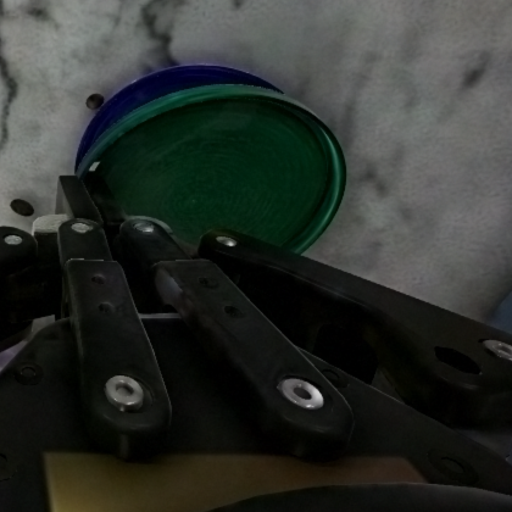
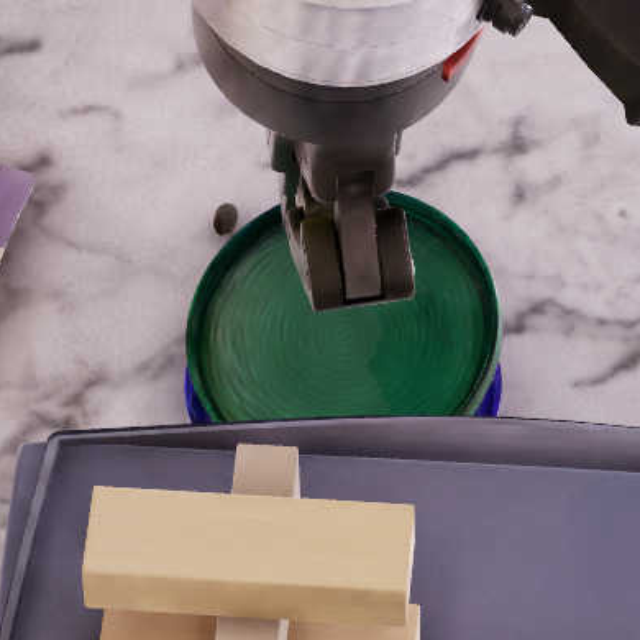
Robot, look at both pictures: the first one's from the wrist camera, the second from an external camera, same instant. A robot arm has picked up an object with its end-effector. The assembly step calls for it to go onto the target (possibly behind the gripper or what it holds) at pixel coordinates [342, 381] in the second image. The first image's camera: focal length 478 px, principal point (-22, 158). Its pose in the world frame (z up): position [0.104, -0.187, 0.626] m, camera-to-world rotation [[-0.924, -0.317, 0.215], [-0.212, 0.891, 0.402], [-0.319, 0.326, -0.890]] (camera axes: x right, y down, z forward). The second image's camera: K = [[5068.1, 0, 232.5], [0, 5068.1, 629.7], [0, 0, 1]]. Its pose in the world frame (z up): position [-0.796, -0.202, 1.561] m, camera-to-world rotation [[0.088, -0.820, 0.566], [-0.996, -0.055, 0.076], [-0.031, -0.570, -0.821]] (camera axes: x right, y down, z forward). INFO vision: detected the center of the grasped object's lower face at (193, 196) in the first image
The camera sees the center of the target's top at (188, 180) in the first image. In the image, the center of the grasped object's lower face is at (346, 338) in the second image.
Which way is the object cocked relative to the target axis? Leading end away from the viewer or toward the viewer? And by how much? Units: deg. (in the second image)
Away, 14°

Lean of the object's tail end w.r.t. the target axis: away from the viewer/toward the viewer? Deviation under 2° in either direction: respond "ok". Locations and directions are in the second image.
Toward

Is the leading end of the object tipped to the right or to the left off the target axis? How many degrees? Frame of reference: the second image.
Right, 13°

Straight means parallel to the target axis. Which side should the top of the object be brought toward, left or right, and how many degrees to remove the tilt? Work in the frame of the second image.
Right, 13°

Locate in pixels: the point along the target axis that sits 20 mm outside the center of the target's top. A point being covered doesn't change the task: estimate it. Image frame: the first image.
(193, 201)

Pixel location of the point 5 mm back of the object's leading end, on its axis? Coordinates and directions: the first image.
(197, 206)

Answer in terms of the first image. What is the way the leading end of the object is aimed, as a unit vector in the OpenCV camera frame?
[0.10, -0.57, 0.82]

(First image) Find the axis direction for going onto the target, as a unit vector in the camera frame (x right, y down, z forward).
[0.32, -0.33, 0.89]

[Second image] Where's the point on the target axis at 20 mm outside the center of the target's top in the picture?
(341, 337)

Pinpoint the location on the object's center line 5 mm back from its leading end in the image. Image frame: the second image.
(342, 332)

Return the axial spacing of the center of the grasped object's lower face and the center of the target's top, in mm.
19.1 mm

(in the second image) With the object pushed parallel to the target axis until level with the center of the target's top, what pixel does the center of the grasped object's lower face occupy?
(347, 381)

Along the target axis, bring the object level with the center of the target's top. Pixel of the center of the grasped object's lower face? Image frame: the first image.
(189, 177)
